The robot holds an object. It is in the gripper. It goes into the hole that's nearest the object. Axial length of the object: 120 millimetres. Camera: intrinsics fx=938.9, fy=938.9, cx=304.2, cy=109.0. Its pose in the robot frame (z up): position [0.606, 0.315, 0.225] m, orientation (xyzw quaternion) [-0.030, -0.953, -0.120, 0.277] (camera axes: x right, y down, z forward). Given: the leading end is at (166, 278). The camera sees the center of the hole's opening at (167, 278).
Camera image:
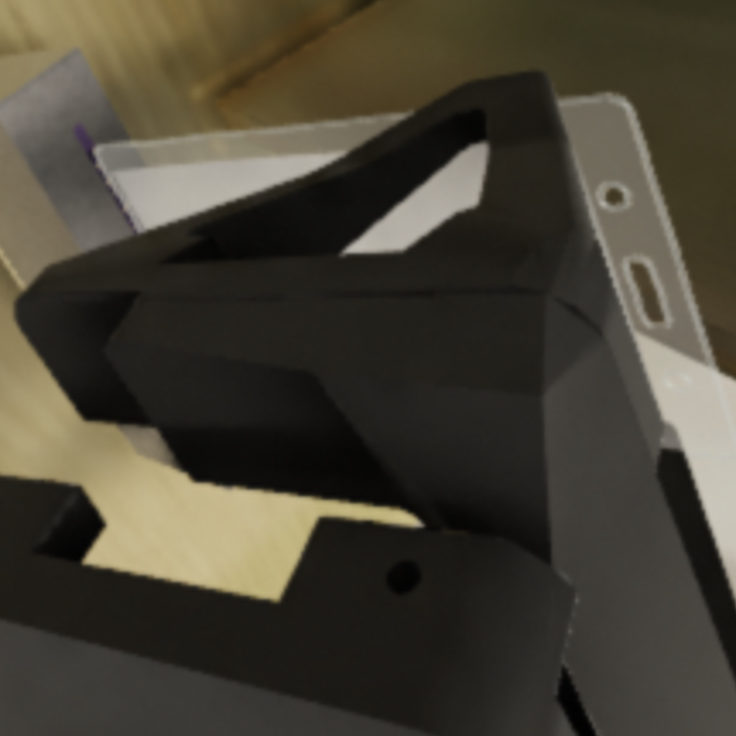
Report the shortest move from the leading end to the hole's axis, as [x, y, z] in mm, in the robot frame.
[-3.2, 1.5, -0.5]

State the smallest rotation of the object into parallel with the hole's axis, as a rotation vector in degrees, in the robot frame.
[-3, 6, 0]
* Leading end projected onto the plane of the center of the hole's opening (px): (156, 276)
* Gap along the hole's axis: 3.8 mm

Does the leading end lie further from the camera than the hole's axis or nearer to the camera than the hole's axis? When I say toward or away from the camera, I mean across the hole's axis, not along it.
Nearer

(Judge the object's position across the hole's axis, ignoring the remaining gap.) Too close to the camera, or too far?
Too close.

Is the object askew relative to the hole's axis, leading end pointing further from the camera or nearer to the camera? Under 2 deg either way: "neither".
Nearer

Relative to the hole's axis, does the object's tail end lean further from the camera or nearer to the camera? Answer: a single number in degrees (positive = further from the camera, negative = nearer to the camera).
4

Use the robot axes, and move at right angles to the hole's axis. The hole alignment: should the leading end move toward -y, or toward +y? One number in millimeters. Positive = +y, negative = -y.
1.5

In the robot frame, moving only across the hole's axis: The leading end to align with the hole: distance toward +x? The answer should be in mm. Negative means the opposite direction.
-3.2
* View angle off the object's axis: 43 deg
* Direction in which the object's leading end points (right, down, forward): [-0.78, 0.09, 0.62]
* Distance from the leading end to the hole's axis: 3.5 mm
